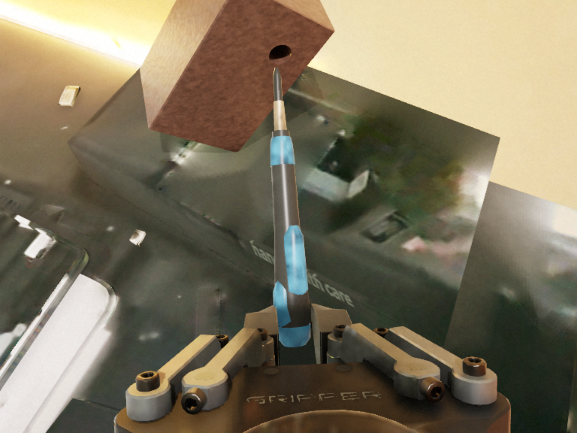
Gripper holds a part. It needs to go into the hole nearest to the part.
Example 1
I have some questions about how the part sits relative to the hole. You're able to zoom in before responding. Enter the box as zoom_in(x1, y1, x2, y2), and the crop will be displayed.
zoom_in(190, 30, 350, 190)
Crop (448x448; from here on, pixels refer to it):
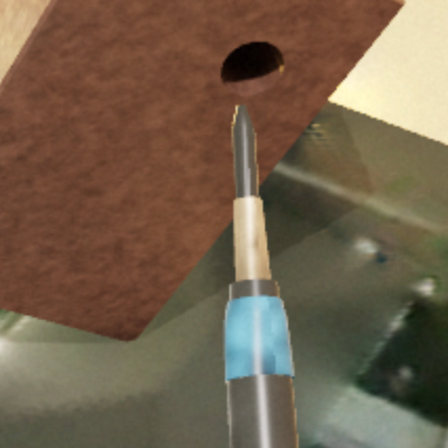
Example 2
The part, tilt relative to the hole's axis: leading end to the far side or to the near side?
Near side
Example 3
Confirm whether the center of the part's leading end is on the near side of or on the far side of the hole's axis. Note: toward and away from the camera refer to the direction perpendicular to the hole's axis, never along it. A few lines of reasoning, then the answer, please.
Leading end at (241,106), hole at (252,69)
Gap along the axis ≈ 16.2 mm
Pushed straight in, it lands at (218,44)
Its miss has a component of 35.3 px to the near side
Scale that way ≈ 4.56 px/mm
Offset = 35.3 / 4.56 = 7.7 mm
=> Near side
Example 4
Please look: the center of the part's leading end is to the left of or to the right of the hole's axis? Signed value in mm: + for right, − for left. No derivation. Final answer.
-4.0
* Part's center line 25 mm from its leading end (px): (251,254)
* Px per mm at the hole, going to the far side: 4.4
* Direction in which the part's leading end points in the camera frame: [-0.07, -1.00, 0.05]
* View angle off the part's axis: 71°
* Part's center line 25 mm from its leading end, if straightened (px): (280,210)
